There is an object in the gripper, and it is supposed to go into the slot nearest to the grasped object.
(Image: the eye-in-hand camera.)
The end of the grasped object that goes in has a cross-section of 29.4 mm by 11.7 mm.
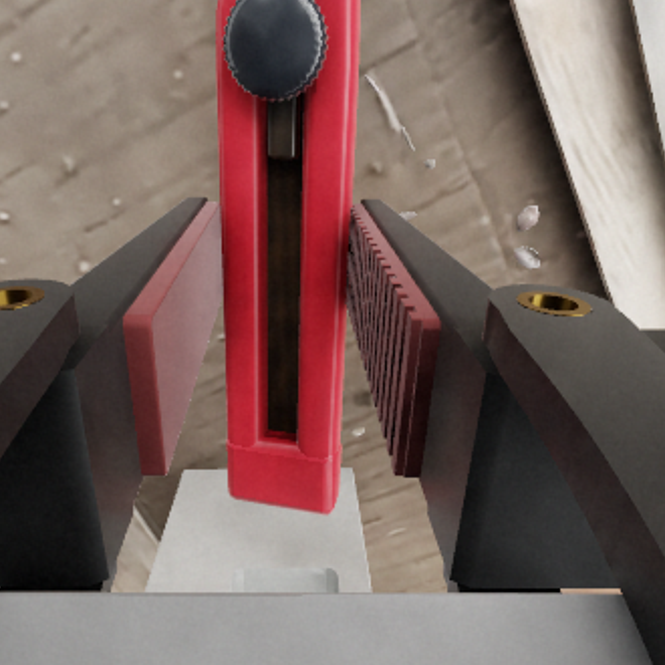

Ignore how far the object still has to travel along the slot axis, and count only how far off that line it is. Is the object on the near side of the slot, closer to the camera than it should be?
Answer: No
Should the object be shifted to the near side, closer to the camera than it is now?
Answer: Yes
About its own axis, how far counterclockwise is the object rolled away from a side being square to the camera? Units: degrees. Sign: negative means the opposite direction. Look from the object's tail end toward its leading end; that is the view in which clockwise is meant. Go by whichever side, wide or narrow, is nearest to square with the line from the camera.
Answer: -16
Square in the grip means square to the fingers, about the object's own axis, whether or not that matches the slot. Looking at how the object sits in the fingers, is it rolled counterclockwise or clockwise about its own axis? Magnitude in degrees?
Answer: clockwise, 16 deg
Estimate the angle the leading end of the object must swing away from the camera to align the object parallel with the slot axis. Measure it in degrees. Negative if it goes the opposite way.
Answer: +2
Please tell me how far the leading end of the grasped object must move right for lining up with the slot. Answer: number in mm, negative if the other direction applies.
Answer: -0.4
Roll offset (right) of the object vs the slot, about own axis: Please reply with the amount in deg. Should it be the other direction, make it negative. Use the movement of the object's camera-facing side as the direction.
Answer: -15
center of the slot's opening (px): (284, 585)
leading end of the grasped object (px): (283, 498)
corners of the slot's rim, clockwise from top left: (232, 568), (337, 567), (340, 603), (227, 603)
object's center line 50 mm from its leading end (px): (284, 322)
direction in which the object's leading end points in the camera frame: [-0.01, 0.94, 0.34]
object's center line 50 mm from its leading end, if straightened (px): (278, 325)
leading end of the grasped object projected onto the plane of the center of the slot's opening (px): (285, 571)
